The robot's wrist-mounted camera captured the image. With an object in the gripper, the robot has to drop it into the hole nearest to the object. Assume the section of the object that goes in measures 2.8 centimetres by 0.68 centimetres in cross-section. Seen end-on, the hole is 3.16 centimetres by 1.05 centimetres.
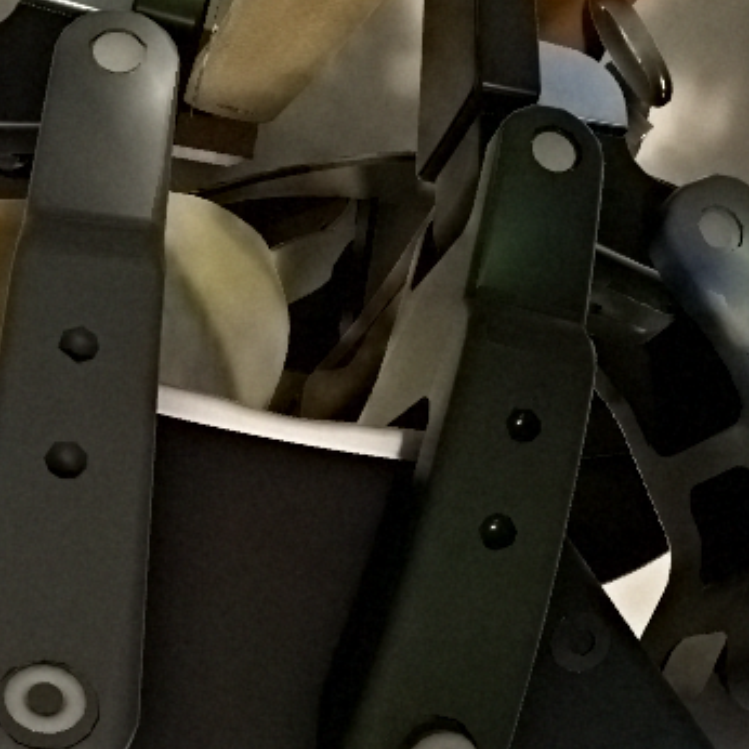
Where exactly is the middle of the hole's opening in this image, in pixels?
x=180, y=95

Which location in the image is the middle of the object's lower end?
x=224, y=107

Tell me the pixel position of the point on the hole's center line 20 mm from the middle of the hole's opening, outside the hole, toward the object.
x=186, y=88

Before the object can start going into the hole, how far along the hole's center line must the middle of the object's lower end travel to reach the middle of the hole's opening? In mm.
Hard to tell from nearly end-on: about 8 to 41 mm. A look from the side would help.

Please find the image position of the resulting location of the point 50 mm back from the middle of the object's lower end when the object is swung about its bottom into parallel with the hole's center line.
x=253, y=87

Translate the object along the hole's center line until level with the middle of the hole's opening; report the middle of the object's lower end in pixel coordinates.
x=212, y=116

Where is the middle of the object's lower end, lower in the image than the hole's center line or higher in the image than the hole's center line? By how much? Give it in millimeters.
lower, 6.6 mm

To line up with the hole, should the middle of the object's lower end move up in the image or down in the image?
up

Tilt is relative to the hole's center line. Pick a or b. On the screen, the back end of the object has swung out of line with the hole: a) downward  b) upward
b

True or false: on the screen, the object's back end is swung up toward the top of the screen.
True

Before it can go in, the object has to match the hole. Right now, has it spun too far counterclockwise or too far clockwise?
clockwise

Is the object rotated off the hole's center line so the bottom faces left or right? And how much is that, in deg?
right, 3°

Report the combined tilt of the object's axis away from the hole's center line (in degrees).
4°
